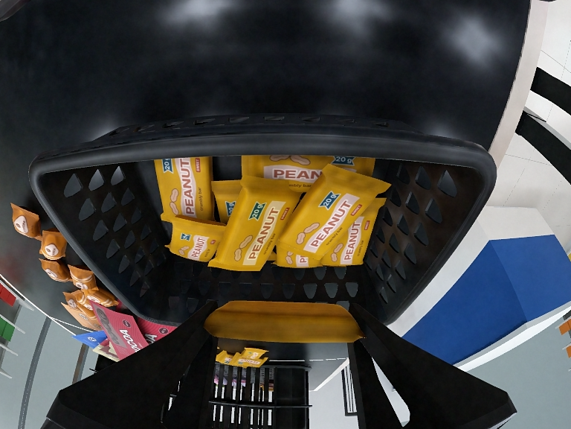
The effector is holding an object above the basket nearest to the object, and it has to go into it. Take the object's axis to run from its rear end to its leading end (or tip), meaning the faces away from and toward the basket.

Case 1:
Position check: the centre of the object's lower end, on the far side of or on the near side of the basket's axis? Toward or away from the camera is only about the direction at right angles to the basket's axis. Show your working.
Leading end at (284, 306), basket at (248, 285)
Gap along the axis ≈ 15.7 mm
Pushed straight in, it lands at (284, 274)
Its miss has a component of 12.9 px to the near side
Scale that way ≈ 1.08 px/mm
Offset = 12.9 / 1.08 = 11.9 mm
Final answer: near side
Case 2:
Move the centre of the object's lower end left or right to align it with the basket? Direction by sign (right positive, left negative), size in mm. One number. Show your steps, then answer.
Leading end at (284, 306), basket at (248, 285)
Gap along the axis ≈ 15.7 mm
Pushed straight in, it lands at (284, 274)
Its miss has a component of 35.8 px right
Scale that way ≈ 2.16 px/mm
Offset = 35.8 / 2.16 = 16.6 mm
Final answer: -16.6
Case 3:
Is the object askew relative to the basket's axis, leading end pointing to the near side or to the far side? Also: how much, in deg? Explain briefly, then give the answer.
If it were straight, the object would be seen about 66° from end-on
It's seen about 100° from end-on
Its rear end leans 100 - 66 = 34° to the far side, so its leading end points to the near side
Final answer: 34° to the near side
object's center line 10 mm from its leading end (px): (283, 329)
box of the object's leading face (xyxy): [210, 297, 357, 314]
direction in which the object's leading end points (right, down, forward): [0.03, -0.98, 0.19]
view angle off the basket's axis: 61°
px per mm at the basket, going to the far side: 1.0
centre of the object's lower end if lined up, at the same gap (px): (245, 315)
